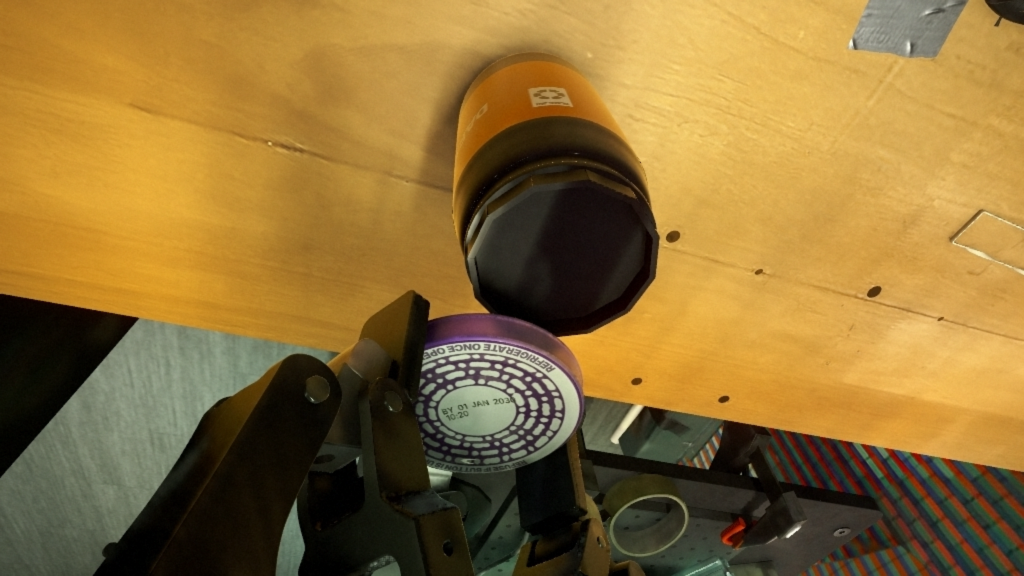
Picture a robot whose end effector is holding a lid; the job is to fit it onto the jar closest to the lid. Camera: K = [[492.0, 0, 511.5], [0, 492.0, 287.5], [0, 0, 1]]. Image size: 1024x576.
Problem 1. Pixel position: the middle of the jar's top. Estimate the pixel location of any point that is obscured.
[564, 268]

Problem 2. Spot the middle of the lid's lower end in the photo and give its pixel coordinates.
[477, 390]

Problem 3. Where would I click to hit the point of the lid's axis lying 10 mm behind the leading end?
[477, 416]

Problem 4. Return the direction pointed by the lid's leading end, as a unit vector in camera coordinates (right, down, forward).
[-0.04, -0.62, 0.78]

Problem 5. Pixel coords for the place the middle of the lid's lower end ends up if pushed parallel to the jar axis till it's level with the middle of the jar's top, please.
[477, 349]

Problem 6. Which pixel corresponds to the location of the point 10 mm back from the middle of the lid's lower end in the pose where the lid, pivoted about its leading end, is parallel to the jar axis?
[477, 416]

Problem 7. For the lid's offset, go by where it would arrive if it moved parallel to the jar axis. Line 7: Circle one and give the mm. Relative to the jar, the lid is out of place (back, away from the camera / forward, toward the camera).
Back, away from the camera, 30.9 mm

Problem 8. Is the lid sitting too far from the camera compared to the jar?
Yes

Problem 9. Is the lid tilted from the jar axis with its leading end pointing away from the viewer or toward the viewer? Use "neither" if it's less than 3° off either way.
neither

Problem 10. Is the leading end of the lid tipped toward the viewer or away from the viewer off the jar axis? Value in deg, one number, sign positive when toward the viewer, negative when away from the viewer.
1
